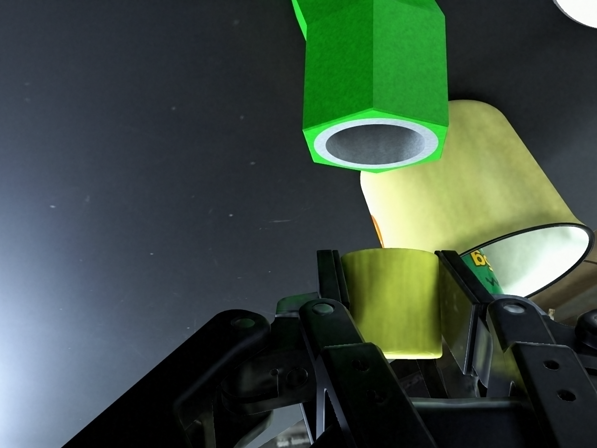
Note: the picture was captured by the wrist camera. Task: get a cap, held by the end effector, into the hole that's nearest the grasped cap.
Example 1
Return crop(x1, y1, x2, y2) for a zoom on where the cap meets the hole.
crop(190, 80, 540, 430)
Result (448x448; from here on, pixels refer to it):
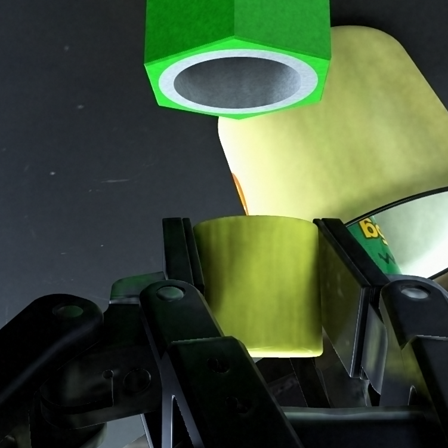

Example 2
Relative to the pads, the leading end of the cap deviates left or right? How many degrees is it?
Right, 2°

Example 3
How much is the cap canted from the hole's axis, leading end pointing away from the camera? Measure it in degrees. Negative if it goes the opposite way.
1

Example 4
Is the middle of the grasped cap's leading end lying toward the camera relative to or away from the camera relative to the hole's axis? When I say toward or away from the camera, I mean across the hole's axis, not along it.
Away

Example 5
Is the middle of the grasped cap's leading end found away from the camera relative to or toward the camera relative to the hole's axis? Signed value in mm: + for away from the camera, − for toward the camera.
8.9
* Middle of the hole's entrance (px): [236, 85]
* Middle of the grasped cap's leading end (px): [254, 229]
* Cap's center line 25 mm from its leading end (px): [256, 333]
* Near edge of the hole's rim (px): [236, 56]
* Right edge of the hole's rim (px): [301, 83]
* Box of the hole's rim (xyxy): [173, 56, 302, 108]
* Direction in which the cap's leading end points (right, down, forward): [0.03, -0.96, 0.28]
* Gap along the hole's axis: 34.3 mm
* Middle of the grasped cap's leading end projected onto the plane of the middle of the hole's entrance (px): [253, 98]
